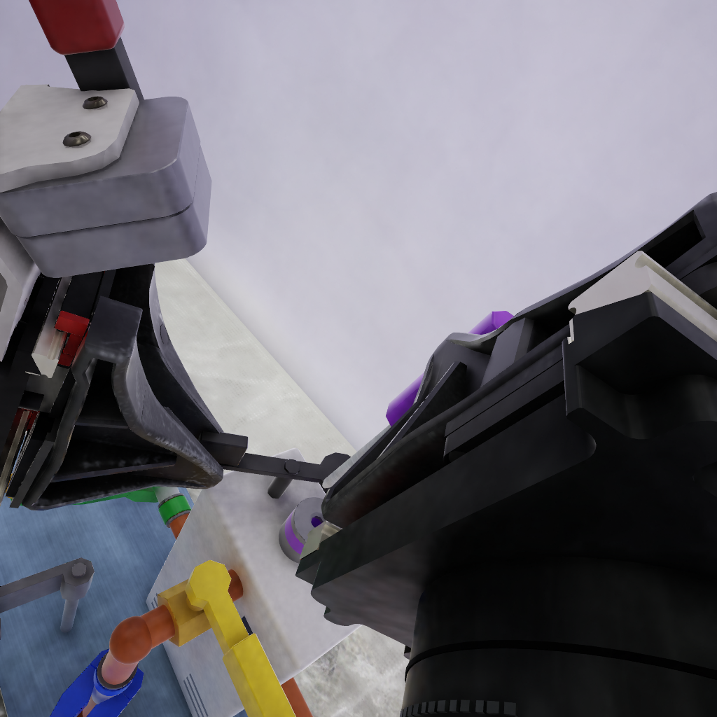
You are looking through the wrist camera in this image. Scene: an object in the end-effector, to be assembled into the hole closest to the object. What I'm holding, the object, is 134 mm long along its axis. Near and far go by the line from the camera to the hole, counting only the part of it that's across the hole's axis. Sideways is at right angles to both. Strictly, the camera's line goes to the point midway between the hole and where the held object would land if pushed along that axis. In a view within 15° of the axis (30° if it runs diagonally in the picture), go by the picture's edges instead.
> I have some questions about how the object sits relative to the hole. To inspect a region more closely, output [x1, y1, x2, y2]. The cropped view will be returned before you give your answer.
[250, 430, 370, 550]
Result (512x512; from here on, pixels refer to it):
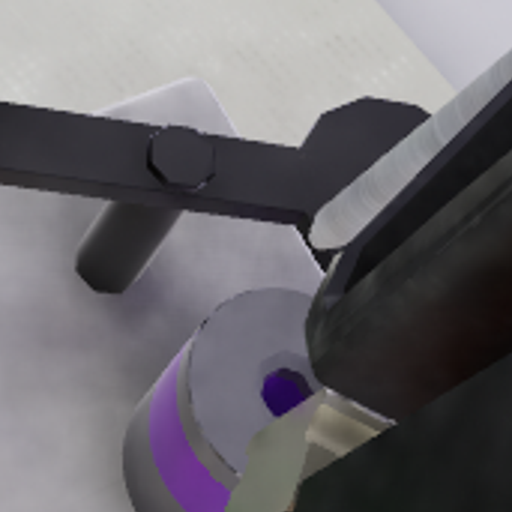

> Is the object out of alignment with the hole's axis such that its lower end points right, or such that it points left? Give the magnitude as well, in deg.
Left, 7°

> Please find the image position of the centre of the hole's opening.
(292, 389)

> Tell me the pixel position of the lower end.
(318, 239)

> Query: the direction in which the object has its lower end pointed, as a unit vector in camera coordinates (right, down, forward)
[-0.51, 0.55, 0.66]

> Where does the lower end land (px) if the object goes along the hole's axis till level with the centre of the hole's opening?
(233, 342)
